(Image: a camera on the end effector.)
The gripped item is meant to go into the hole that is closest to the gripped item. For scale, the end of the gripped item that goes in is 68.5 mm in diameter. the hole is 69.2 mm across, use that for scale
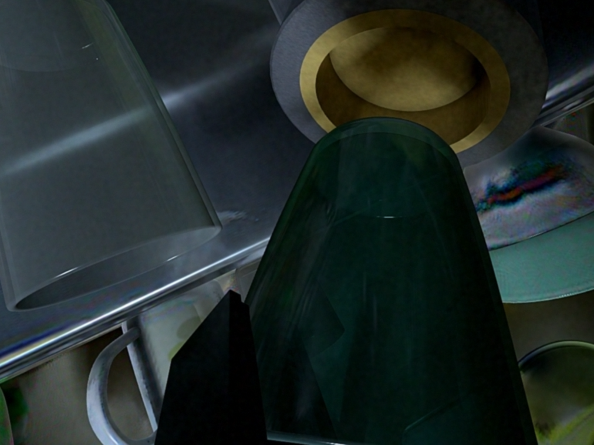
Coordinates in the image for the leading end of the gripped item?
(383, 164)
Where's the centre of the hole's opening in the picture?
(399, 100)
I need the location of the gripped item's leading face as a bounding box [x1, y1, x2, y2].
[315, 114, 454, 201]
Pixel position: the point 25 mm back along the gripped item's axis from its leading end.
(379, 217)
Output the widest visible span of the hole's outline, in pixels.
176 px
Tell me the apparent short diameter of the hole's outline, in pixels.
125 px
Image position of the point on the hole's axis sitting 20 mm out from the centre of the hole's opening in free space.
(394, 139)
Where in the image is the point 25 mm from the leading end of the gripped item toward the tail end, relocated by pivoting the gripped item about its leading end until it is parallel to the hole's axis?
(374, 218)
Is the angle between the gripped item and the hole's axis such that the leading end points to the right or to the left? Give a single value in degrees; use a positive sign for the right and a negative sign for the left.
-3.9
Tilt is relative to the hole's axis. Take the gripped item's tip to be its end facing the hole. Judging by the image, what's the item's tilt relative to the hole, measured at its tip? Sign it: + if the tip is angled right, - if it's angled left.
-3.9°
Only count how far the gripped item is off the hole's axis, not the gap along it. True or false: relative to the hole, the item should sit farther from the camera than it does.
False
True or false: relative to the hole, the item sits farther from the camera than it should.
True
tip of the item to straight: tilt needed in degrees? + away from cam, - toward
-3.9°
